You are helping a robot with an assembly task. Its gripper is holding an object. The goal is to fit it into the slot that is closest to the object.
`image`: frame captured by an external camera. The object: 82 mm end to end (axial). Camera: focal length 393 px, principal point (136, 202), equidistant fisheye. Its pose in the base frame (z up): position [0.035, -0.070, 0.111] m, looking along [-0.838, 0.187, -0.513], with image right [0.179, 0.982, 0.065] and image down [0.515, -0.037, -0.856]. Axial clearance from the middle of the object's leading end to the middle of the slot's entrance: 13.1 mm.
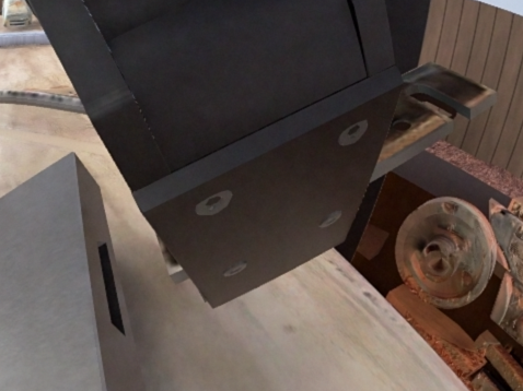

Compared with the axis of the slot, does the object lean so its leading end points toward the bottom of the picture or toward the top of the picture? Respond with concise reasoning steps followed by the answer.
Leading end at (157, 235)
50 mm back along its center line: (365, 126)
If it were straight, that would be at (361, 115)
The difference has a component of 11.7 px toward the bottom of the picture
At about 4.74 px/mm, that's 11.7 / 4.74 = 2.5 mm
Its tail end leans asin(2.5 / 50) = 3° that way, so its leading end points toward the top of the picture
=> up
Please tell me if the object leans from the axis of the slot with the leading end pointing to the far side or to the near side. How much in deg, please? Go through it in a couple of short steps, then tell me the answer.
Leading end at (157, 235)
50 mm back along its center line: (365, 126)
If it were straight, that would be at (361, 115)
The difference has a component of 1.0 px to the far side
At about 2.07 px/mm, that's 1.0 / 2.07 = 0.5 mm
Its tail end leans asin(0.5 / 50) = 1° that way, so its leading end points to the near side
=> near side, 1 deg
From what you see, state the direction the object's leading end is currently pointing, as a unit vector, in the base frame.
[-0.02, -0.86, -0.51]
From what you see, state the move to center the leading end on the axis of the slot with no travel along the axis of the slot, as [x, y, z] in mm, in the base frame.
[1.5, 1.3, -2.0]
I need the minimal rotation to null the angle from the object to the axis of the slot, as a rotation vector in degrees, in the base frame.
[3, -1, 1]
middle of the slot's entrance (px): (108, 277)
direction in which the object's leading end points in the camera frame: [-0.88, 0.45, 0.12]
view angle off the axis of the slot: 74 deg
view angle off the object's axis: 84 deg
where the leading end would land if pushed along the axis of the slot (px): (101, 265)
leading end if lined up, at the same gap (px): (164, 247)
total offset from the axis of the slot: 2.8 mm
